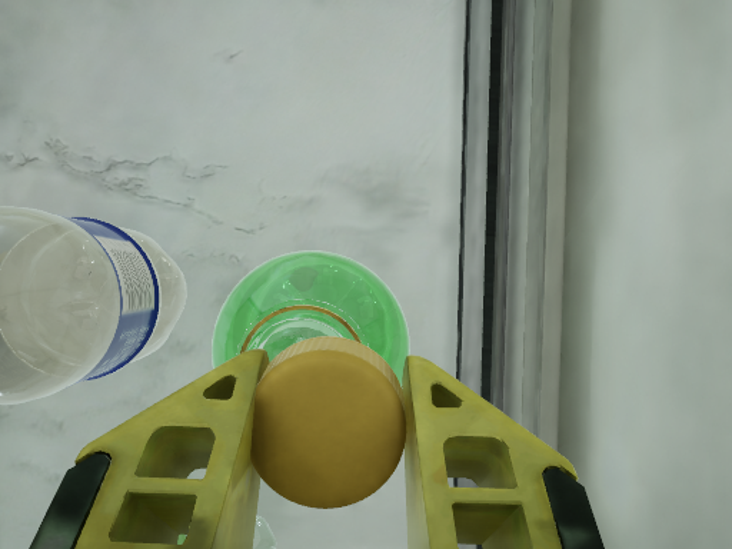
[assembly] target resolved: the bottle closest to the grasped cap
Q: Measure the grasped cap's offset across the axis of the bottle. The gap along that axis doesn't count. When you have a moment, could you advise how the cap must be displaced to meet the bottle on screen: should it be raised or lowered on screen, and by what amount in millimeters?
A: Raised, 4.9 mm
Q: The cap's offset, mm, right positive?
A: 6.6 mm
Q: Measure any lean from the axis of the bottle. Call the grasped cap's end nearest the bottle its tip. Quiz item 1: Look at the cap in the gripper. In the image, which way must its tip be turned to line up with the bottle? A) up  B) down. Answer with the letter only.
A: B
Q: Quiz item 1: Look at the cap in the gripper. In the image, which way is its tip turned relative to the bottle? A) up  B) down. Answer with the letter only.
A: A
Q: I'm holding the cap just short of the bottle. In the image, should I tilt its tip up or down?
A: Down
